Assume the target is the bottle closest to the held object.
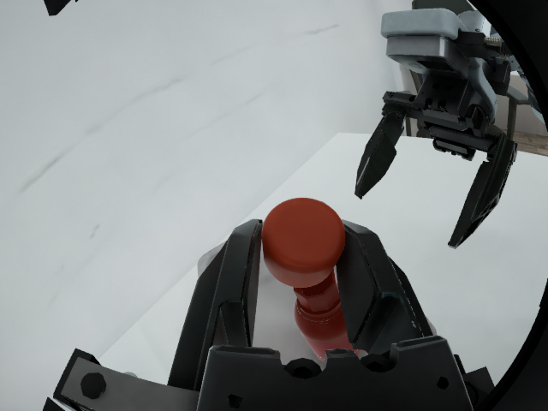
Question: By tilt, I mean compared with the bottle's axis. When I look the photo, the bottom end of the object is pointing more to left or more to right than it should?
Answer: left
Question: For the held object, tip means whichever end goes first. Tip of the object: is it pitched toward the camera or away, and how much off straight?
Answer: Away, 23.8°
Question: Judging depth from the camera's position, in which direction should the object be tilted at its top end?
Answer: Away from the camera's position
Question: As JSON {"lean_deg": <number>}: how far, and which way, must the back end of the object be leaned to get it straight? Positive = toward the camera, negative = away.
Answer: {"lean_deg": -23.8}
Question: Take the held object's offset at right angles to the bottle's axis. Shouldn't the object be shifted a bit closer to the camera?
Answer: No
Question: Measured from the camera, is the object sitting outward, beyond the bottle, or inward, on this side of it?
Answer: Inward
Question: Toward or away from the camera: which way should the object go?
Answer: Away from the camera
